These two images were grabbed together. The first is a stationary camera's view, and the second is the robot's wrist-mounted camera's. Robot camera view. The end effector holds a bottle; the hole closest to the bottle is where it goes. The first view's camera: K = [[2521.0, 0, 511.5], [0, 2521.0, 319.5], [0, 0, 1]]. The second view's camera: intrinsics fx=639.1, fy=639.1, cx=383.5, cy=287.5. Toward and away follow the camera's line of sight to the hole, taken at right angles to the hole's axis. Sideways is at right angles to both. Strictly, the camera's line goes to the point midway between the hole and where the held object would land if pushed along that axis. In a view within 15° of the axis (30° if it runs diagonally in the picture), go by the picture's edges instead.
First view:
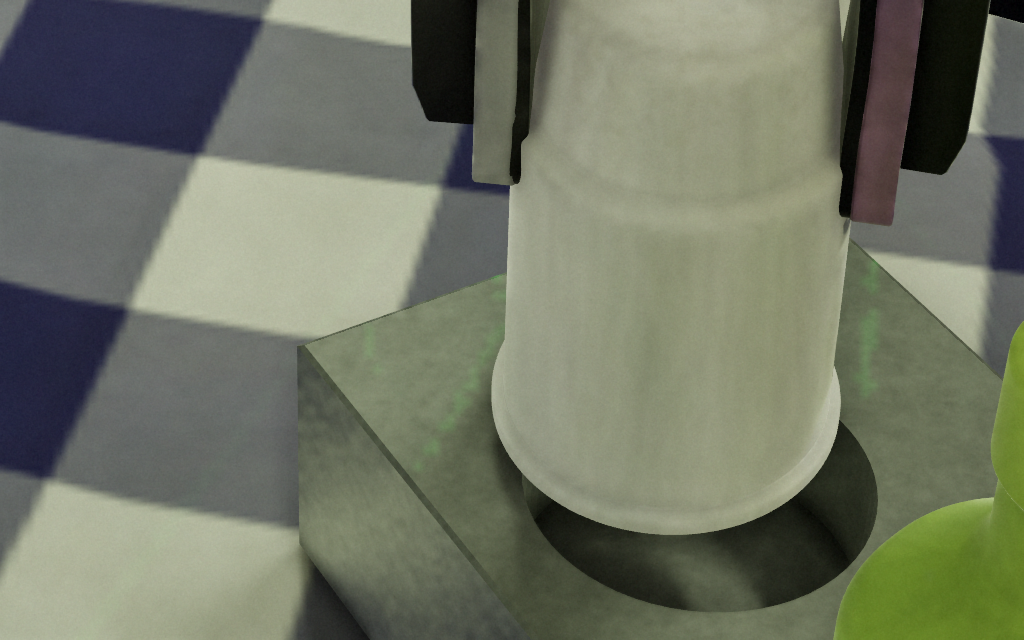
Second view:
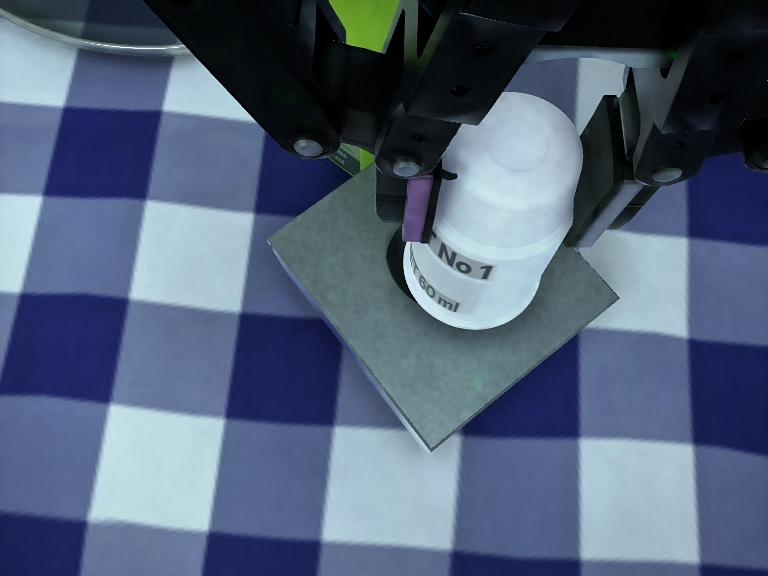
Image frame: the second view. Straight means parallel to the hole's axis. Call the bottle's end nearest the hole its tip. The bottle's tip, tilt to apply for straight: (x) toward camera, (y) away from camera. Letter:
y
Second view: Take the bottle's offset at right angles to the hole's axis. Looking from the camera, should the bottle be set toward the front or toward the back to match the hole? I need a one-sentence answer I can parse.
It should be set toward the back.
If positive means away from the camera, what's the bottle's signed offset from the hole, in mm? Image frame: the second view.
-5.2 mm
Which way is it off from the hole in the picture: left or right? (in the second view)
Right
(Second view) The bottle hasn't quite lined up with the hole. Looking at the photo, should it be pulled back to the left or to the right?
It should be pulled back to the left.
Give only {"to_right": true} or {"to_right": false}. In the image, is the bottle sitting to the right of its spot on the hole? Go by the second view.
{"to_right": true}
